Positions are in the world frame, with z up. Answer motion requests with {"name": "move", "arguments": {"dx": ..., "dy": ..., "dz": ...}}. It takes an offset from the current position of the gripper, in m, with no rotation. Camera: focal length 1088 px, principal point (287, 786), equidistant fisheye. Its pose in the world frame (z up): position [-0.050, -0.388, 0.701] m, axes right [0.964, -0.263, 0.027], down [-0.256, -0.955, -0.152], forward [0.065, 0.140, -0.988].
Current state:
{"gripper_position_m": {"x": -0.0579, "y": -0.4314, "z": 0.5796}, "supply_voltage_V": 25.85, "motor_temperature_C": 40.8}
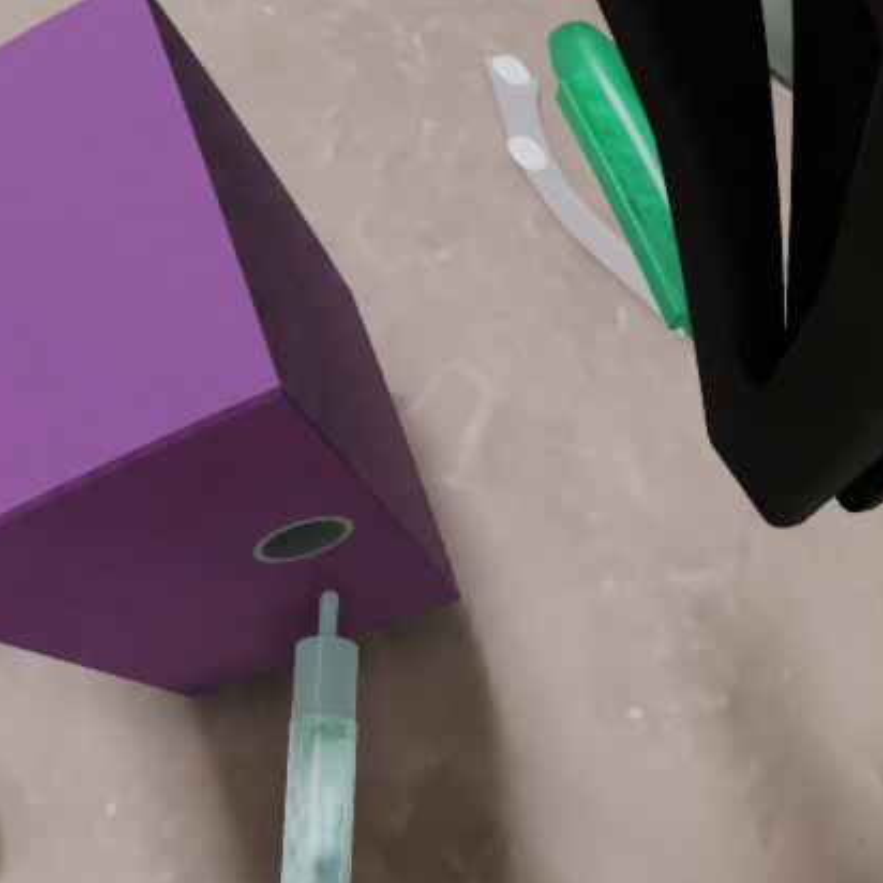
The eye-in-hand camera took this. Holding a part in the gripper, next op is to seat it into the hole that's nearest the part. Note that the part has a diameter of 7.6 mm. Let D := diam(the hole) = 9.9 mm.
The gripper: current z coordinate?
0.5796
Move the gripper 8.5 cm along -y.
{"name": "move", "arguments": {"dx": 0.0000, "dy": -0.0850, "dz": 0.0000}}
